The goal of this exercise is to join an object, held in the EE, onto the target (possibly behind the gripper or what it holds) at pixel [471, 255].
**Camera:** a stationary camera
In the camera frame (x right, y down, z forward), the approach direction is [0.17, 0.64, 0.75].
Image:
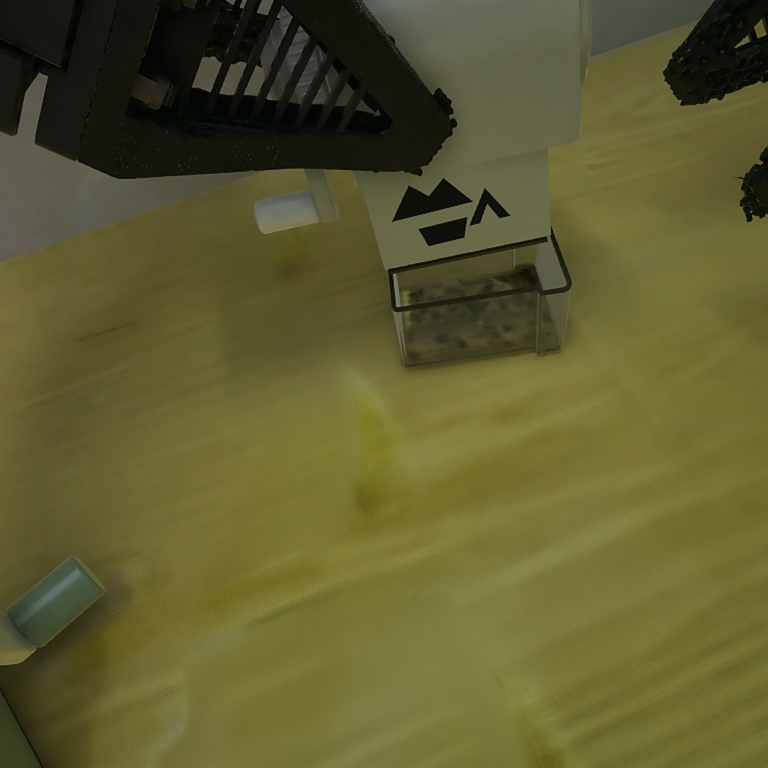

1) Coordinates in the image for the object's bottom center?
(456, 211)
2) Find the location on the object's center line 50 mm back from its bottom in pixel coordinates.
(431, 51)
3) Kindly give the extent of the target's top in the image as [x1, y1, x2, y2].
[383, 199, 576, 317]
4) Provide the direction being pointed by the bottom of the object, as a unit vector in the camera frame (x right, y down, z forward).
[0.21, 0.64, 0.73]
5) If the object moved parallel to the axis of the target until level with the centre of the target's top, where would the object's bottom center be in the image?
(460, 251)
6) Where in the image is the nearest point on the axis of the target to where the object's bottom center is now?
(468, 215)
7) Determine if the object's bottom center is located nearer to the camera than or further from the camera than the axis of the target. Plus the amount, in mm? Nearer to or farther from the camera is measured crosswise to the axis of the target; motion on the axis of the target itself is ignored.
further, 2.9 mm
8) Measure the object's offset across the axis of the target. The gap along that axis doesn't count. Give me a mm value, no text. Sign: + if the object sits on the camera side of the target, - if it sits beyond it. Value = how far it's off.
-2.9
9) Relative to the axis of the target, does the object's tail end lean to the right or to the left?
left
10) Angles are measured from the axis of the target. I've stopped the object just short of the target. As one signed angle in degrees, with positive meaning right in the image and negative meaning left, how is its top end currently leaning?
-3°
